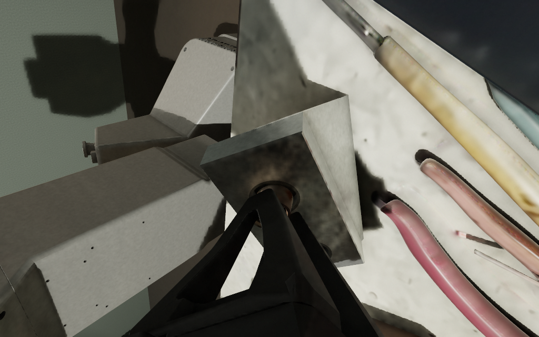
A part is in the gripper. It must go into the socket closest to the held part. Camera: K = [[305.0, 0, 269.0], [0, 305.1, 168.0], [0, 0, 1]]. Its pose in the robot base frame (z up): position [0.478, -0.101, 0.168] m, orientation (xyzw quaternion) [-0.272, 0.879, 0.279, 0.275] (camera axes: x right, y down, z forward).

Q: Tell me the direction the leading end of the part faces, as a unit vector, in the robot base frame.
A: [0.60, 0.01, -0.80]
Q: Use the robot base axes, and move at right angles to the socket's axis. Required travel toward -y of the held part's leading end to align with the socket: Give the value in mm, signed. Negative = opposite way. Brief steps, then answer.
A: Move to the right ≈ 0.0 mm, along [-0.78, -0.26, -0.57]
Move further from the camera ≈ 1.6 mm, along [-0.21, 0.97, -0.15]
y: 0.0 × -0.26 + 1.6 × 0.97 = 1.6 mm
So: -1.6
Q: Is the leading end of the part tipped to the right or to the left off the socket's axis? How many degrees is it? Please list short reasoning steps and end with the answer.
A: Leading end at (274, 197)
10 mm back along its center line: (272, 211)
If it were straight, that would be at (272, 212)
The difference has a component of 0.3 px to the right
At about 1.99 px/mm, that's 0.3 / 1.99 = 0.2 mm
Its back end leans asin(0.2 / 10) = 1° that way, so its leading end points to the left
So: left, 1 degree
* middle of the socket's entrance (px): (274, 198)
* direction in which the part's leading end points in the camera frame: [0.09, -0.64, 0.76]
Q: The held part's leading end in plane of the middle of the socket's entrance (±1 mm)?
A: yes
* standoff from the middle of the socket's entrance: 0.6 mm
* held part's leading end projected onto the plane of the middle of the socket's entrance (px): (274, 196)
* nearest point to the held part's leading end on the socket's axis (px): (274, 199)
